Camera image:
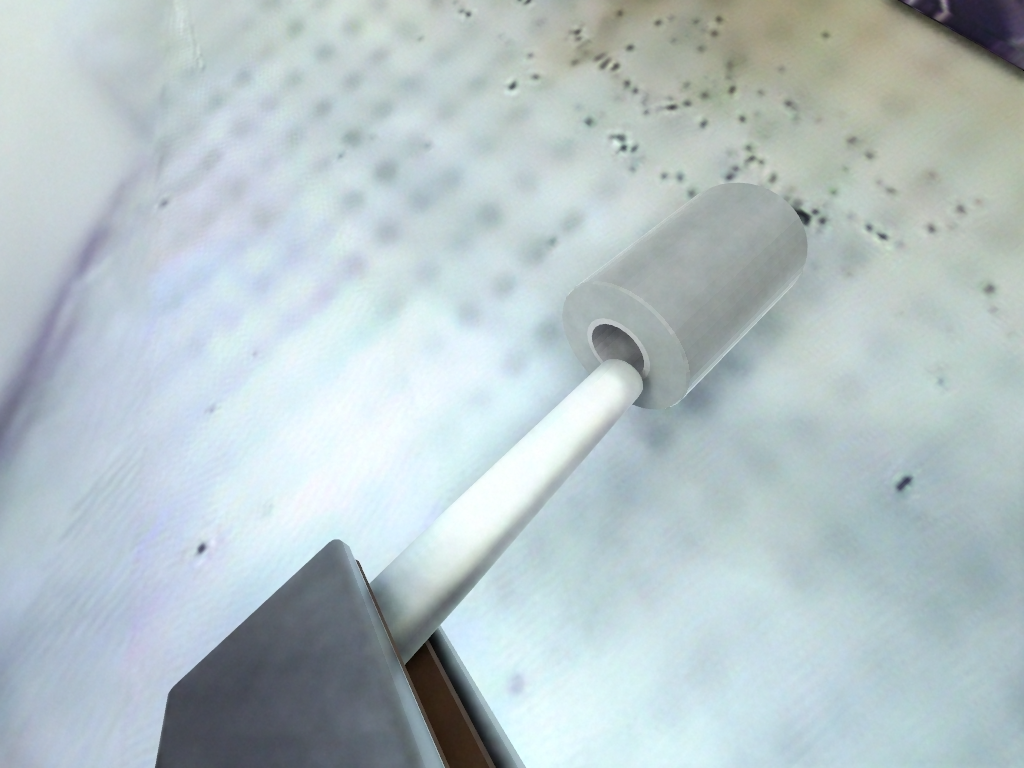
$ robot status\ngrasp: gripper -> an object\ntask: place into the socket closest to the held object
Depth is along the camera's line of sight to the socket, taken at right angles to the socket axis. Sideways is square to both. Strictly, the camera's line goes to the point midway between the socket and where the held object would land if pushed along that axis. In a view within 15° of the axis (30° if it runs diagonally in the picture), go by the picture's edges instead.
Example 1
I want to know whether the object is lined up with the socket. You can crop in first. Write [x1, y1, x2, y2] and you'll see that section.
[470, 200, 730, 460]
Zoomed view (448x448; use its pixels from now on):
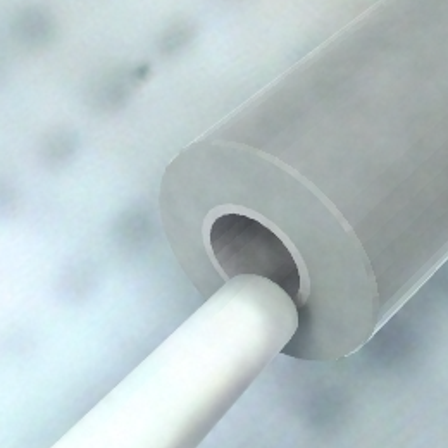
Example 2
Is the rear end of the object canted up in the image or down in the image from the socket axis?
down
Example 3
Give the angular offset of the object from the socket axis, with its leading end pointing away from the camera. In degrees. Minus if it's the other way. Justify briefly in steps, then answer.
Leading end at (267, 300)
20 mm back along its center line: (160, 412)
If it were straight, that would be at (153, 404)
The difference has a component of 0.2 px closer to the camera
At about 2.81 px/mm, that's 0.2 / 2.81 = 0.1 mm
Its rear end leans asin(0.1 / 20) = 0° that way
Final answer: 0
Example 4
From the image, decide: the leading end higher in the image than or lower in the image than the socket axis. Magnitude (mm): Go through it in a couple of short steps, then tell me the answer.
Leading end at (267, 300), socket at (252, 260)
Gap along the axis ≈ 1.4 mm
Pushed straight in, it lands at (275, 293)
Its miss has a component of 39.6 px down in the image
Scale that way ≈ 8.27 px/mm
Offset = 39.6 / 8.27 = 4.8 mm
Final answer: 4.8 mm lower
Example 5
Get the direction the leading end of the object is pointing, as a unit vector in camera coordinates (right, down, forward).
[0.70, -0.64, 0.32]
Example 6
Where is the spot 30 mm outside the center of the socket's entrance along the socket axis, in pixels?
(70, 420)
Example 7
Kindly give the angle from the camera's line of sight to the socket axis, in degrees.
57
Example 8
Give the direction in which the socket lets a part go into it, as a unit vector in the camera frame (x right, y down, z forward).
[0.74, -0.60, 0.31]
